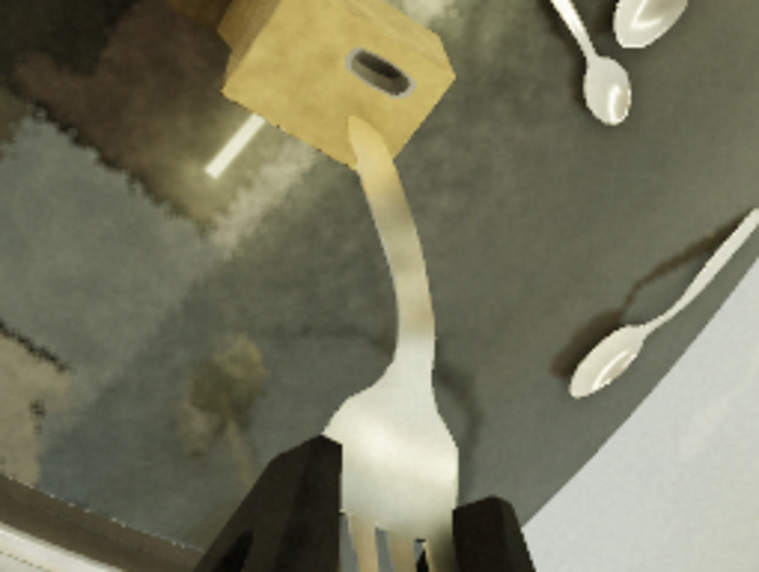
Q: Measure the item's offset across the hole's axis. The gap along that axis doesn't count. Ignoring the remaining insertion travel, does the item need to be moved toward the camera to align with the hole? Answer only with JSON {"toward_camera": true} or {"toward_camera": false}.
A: {"toward_camera": true}

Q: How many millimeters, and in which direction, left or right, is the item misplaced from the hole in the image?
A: 7 mm, left

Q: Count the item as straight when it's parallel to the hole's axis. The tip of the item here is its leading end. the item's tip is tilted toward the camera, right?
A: no

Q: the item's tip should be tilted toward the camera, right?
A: yes

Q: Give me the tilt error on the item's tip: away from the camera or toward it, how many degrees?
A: Away from the camera, 6°
